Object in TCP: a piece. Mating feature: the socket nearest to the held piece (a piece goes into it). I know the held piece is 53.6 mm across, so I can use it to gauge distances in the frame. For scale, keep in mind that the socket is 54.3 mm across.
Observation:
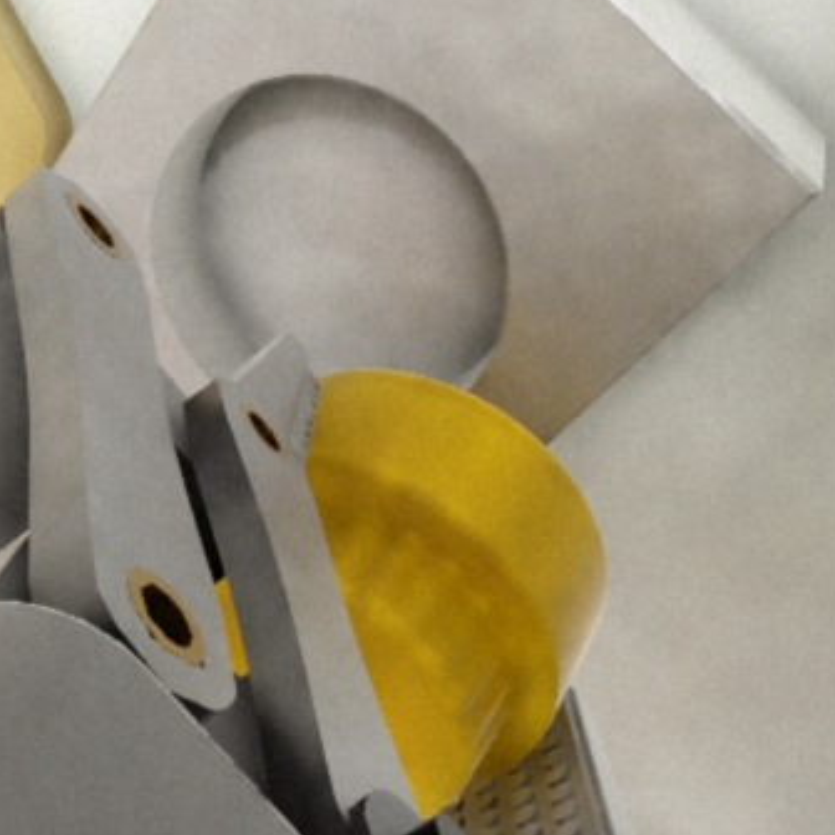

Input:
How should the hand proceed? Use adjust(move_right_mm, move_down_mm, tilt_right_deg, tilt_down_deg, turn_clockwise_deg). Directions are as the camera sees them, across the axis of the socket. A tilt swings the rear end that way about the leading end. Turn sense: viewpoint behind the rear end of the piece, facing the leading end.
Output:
adjust(-21.2, -28.2, 8, -10, 0)
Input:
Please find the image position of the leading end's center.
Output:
(419, 537)
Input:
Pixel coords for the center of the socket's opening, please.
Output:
(322, 270)
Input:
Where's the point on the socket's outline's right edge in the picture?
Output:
(507, 290)
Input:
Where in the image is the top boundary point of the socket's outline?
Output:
(318, 74)
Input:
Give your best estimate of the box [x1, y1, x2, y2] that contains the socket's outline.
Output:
[150, 74, 507, 441]
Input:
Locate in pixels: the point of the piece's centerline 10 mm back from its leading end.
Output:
(388, 582)
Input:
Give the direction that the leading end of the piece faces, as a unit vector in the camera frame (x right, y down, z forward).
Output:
[0.43, -0.60, 0.68]
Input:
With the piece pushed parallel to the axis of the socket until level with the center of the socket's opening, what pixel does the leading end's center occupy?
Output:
(459, 465)
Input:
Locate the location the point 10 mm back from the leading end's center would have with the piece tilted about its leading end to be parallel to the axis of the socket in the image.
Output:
(398, 574)
